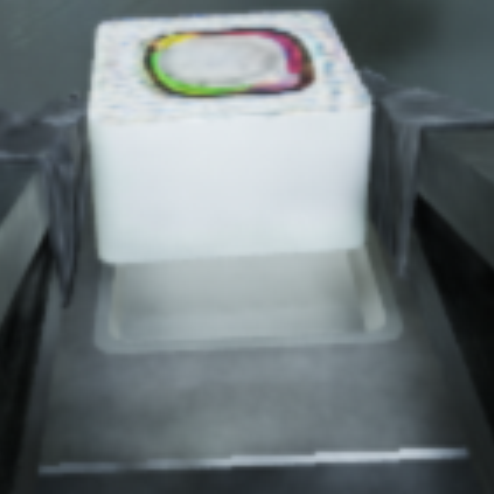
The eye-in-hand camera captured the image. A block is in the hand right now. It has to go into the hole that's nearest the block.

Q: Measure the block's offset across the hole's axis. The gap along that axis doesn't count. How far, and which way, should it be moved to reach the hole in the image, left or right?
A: 2.6 mm right
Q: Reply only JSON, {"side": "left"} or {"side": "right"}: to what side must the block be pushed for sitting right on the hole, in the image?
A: {"side": "right"}
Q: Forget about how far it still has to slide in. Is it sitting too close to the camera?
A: No
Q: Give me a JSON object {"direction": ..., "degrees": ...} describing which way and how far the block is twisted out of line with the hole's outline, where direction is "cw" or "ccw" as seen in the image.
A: {"direction": "ccw", "degrees": 2}
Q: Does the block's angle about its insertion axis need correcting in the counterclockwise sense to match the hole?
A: No.
